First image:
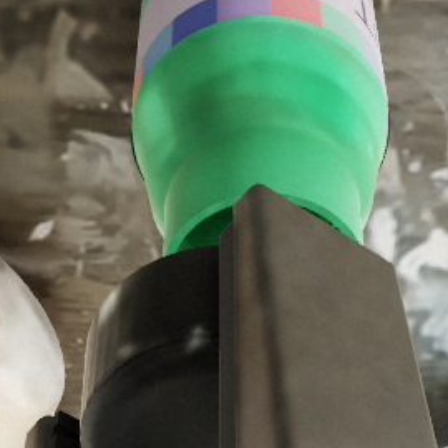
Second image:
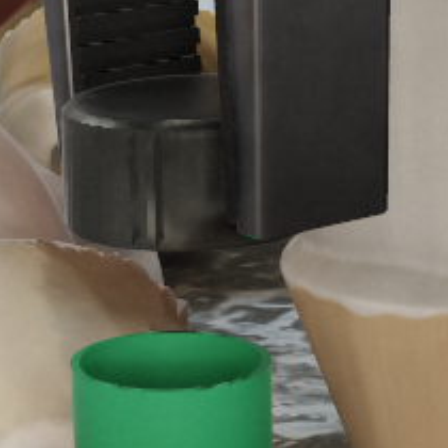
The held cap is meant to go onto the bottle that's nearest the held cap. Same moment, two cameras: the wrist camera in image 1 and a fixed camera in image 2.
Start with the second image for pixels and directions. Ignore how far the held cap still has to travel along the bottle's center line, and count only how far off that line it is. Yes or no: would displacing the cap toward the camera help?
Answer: Yes
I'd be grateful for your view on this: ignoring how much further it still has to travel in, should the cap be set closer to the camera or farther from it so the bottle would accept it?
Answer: closer
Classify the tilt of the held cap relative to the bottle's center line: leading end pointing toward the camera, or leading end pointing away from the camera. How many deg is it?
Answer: Away, 0.2°
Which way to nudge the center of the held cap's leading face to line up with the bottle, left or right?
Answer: Left
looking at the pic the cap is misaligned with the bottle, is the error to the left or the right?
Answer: to the right
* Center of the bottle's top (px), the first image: [263, 278]
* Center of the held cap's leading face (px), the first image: [226, 357]
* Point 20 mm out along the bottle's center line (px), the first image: [266, 372]
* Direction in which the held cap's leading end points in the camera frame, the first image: [0.04, -0.66, 0.75]
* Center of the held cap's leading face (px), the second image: [192, 218]
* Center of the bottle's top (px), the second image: [169, 360]
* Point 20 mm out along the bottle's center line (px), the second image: [165, 222]
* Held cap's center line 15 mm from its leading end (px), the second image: [188, 113]
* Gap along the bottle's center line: 19 mm
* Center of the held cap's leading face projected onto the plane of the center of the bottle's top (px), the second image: [196, 350]
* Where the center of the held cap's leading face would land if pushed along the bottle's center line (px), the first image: [226, 266]
